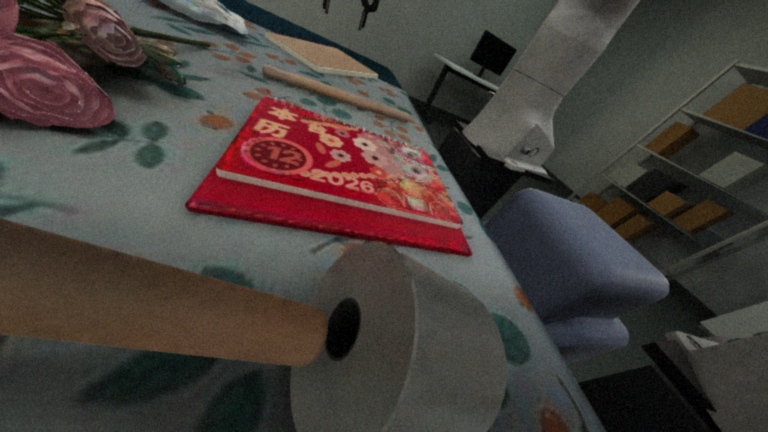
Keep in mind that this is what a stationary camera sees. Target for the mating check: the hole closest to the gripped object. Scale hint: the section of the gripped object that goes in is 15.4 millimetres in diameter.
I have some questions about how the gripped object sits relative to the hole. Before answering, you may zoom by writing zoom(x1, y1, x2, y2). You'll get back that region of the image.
zoom(130, 142, 420, 432)
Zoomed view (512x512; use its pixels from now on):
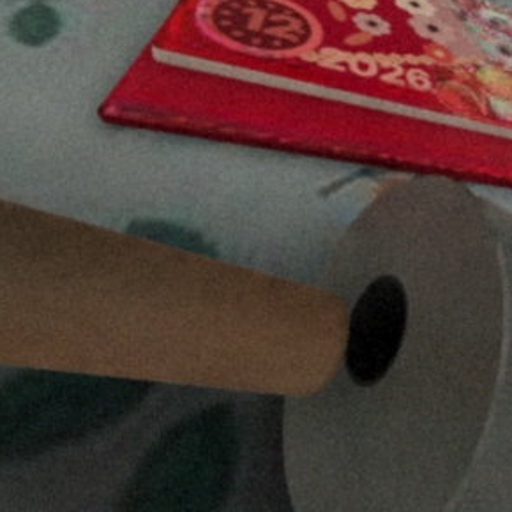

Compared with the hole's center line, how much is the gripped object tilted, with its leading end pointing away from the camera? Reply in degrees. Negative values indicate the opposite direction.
0.2

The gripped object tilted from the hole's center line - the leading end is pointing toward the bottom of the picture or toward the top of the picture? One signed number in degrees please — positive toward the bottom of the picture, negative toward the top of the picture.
-0.5

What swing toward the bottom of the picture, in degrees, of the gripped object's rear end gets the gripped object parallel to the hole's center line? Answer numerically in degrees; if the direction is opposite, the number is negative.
-0.5

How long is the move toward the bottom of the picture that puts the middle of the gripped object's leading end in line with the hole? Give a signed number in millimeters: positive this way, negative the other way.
-4

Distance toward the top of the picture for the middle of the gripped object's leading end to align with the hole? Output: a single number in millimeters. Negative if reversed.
4
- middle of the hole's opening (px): [374, 326]
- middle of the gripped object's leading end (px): [335, 344]
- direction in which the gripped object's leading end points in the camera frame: [0.70, 0.46, 0.54]
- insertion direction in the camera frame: [0.70, 0.47, 0.54]
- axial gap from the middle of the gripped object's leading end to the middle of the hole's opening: 6 mm
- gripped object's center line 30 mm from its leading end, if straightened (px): [137, 303]
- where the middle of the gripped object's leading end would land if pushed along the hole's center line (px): [365, 350]
